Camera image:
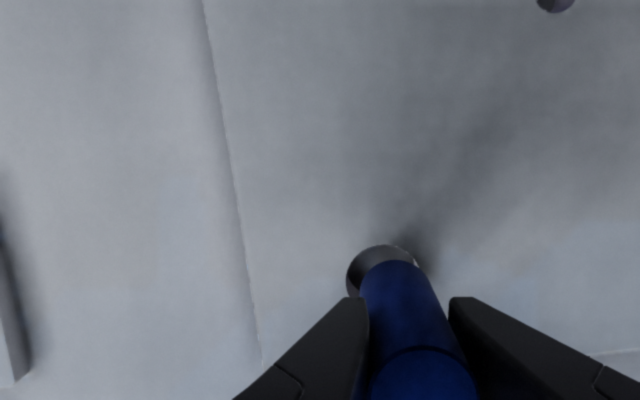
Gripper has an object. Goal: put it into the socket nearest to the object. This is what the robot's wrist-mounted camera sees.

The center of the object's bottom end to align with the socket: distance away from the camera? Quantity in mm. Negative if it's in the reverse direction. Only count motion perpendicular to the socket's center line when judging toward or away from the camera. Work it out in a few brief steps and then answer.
Leading end at (395, 293), socket at (383, 280)
Gap along the axis ≈ 5.7 mm
Pushed straight in, it lands at (393, 285)
Its miss has a component of 6.6 px further from the camera
Scale that way ≈ 4.17 px/mm
Offset = 6.6 / 4.17 = 1.6 mm
Final answer: -1.6

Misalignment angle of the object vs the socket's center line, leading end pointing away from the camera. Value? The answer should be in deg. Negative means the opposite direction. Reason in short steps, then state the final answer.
If it were straight, the object would be seen about 19° from end-on
It's seen about 18° from end-on
Its tail end leans 19 - 18 = 1° nearer to the camera, so its leading end points further from the camera
Final answer: 1

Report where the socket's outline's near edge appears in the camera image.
(374, 245)

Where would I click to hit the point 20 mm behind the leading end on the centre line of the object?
(404, 325)

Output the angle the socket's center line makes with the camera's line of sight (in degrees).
18

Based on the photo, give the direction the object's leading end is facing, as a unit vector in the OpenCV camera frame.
[0.04, -0.15, 0.99]

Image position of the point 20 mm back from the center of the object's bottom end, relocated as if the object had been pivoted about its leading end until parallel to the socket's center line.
(404, 327)
